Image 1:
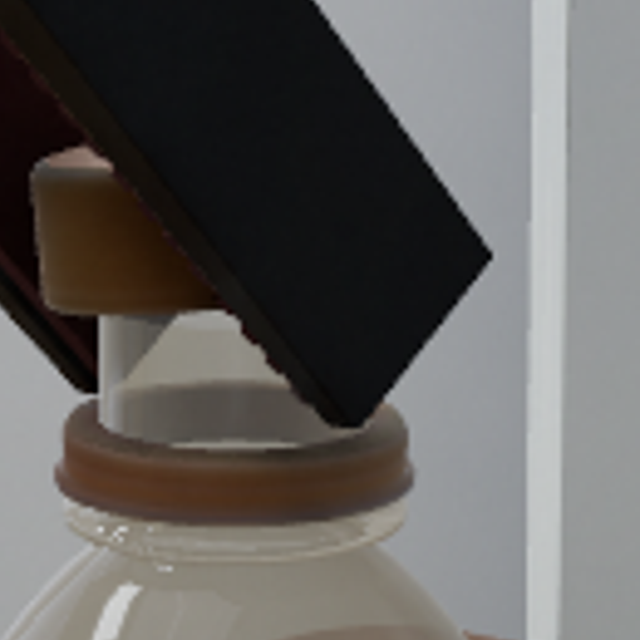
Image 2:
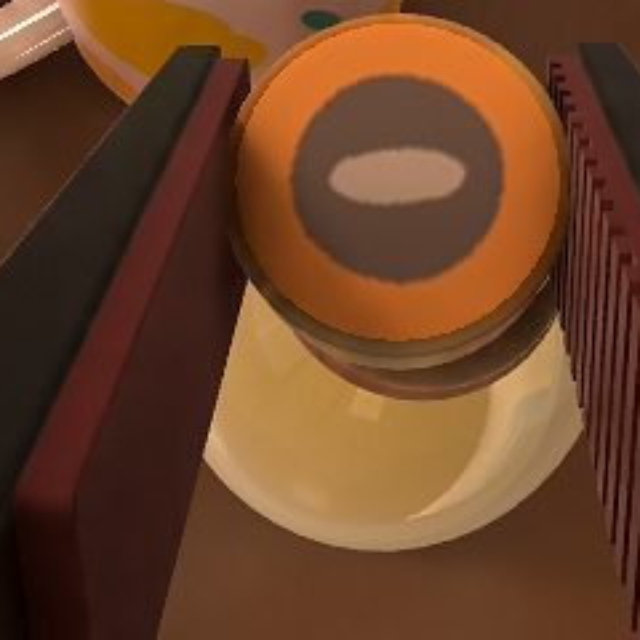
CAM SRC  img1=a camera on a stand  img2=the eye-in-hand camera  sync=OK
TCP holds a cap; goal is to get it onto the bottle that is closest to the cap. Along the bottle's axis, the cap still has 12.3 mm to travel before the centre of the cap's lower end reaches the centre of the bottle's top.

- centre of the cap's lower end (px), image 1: (211, 284)
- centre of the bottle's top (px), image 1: (235, 417)
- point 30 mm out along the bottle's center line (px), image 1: (236, 109)
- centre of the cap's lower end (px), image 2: (398, 204)
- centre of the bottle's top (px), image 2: (425, 234)
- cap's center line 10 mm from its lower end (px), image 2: (397, 184)
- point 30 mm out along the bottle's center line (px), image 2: (465, 156)
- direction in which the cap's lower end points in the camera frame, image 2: [0.01, 0.27, 0.96]
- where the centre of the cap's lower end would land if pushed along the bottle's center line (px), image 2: (388, 233)
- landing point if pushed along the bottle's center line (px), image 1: (211, 409)
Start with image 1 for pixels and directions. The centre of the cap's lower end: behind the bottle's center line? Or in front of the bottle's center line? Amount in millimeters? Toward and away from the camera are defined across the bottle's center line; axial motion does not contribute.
behind, 3.4 mm
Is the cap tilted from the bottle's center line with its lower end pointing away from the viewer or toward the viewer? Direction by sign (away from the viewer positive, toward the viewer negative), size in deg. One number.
-3
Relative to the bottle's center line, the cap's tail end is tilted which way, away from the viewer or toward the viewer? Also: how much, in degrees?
away, 3 degrees
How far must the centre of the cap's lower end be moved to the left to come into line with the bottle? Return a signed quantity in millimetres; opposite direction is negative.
-2.4
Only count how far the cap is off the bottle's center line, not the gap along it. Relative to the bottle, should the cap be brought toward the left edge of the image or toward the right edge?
It should be brought toward the right edge.
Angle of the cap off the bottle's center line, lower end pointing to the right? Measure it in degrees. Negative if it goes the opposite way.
7
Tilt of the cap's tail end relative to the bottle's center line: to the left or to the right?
left
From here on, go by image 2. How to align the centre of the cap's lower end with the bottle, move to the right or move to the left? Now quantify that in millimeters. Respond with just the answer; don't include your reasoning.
right, 4.2 mm
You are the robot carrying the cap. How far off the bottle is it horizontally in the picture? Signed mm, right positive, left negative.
-4.2 mm
